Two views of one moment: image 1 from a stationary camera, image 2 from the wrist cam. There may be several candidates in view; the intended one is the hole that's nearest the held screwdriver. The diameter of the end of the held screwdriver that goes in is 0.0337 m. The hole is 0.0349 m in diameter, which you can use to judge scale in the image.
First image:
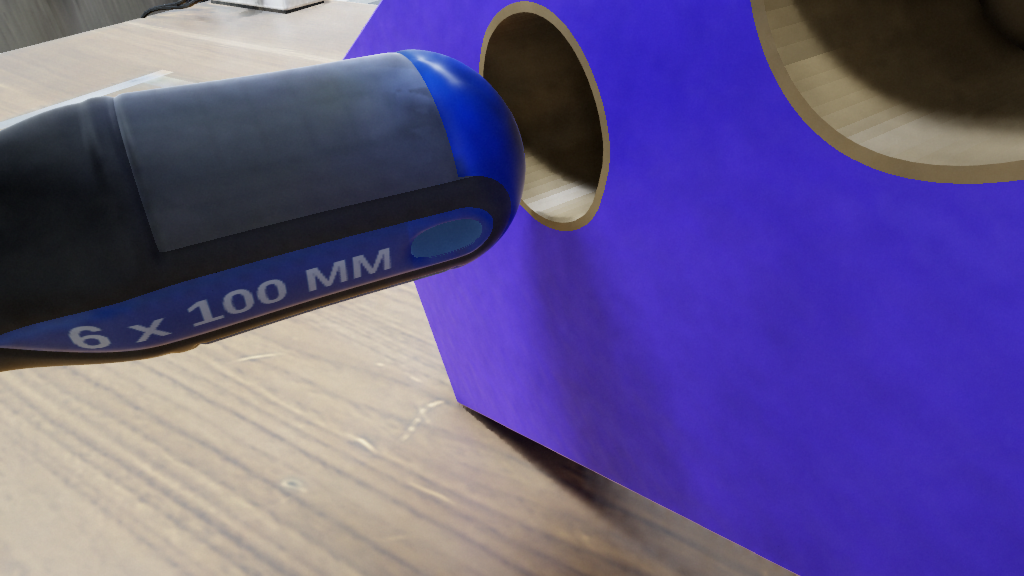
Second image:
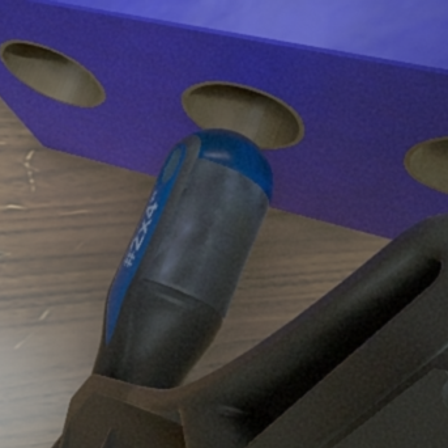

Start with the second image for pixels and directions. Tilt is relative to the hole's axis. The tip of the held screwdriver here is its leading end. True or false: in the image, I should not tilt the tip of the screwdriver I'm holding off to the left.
False

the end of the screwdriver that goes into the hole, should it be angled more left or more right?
left

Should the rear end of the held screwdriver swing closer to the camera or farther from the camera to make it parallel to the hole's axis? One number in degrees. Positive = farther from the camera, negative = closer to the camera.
3

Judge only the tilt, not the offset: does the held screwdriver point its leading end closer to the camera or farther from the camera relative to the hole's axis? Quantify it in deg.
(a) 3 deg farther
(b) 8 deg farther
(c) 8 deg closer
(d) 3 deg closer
a

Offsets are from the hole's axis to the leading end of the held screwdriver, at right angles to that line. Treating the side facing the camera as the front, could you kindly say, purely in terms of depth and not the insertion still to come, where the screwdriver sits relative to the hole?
Behind it

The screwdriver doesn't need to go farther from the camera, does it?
No, it doesn't.
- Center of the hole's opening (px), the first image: x=536, y=124
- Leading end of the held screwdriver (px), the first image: x=506, y=145
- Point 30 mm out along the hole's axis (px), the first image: x=370, y=174
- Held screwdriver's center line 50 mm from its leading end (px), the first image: x=179, y=222
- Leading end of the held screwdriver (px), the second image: x=234, y=140
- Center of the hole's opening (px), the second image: x=241, y=118
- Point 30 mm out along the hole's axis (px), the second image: x=208, y=209
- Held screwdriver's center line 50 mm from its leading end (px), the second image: x=172, y=291
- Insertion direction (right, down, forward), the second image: [0.35, -0.93, 0.11]
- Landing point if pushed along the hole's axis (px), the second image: x=241, y=121
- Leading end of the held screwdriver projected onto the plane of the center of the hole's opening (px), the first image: x=539, y=135
